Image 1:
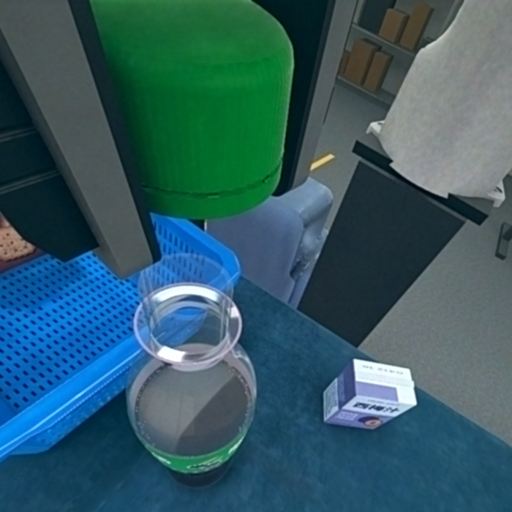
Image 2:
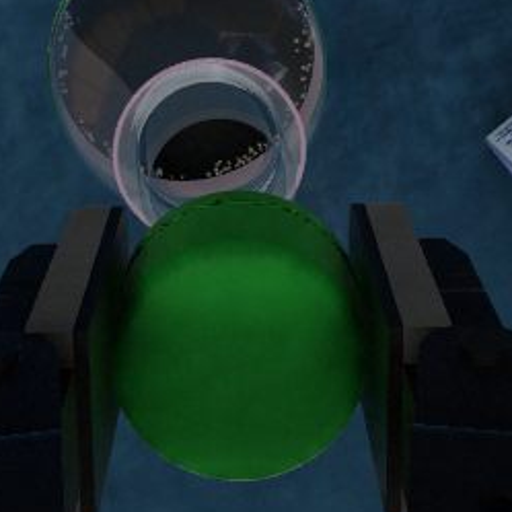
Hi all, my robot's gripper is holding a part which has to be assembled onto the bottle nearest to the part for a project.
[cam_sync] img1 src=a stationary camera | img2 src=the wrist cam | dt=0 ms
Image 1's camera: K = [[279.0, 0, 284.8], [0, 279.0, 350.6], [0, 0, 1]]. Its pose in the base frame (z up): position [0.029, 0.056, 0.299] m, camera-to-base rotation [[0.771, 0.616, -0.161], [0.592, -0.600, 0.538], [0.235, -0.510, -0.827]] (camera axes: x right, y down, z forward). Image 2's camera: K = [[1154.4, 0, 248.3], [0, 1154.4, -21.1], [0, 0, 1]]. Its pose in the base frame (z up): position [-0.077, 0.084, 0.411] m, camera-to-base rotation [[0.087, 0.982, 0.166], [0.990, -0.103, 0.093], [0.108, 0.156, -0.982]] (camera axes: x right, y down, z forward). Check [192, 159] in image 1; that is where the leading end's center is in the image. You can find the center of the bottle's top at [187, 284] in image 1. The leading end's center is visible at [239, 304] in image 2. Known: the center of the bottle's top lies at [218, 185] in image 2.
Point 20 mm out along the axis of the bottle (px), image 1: [182, 218]
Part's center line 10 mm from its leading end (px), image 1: [183, 84]
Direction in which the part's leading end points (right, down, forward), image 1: [-0.17, 0.45, 0.88]
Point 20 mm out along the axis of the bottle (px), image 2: [229, 233]
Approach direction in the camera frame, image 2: [-0.11, -0.16, 0.98]
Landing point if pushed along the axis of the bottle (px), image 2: [217, 210]
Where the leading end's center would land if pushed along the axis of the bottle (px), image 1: [197, 293]
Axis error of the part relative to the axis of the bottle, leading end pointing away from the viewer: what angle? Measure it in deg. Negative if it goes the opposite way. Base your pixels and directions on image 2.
1
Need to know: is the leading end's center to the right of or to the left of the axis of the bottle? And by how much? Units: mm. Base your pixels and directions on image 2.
0.9 mm left
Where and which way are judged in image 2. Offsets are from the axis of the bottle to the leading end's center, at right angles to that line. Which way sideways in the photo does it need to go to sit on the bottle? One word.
right
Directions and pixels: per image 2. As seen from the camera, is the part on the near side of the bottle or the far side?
far
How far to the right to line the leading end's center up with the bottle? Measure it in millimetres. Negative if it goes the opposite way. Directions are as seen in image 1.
-2.3
